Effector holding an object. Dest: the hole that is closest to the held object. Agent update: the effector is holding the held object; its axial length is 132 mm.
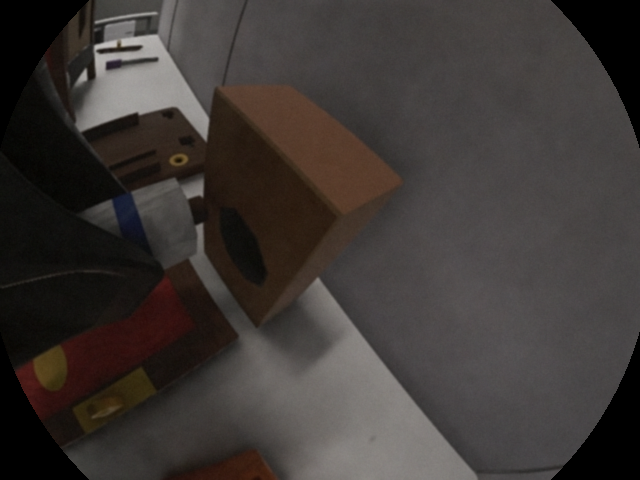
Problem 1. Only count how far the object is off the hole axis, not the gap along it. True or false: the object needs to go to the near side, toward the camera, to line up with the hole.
True
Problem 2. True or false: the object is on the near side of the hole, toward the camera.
False
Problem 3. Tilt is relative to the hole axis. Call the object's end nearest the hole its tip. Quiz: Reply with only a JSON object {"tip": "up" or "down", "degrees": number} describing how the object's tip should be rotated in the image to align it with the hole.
{"tip": "up", "degrees": 2}
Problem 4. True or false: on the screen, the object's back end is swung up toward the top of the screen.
True
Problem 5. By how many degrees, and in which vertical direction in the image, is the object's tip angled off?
2° down
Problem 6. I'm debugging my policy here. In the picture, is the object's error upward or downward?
Upward
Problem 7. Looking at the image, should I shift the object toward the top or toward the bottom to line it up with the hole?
Shift it toward the bottom of the image.
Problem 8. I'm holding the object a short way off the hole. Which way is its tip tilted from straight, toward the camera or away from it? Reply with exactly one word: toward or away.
away
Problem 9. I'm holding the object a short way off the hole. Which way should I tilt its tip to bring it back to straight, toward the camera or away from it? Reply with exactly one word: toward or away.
toward
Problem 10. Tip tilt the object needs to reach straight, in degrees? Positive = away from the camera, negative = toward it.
-4°
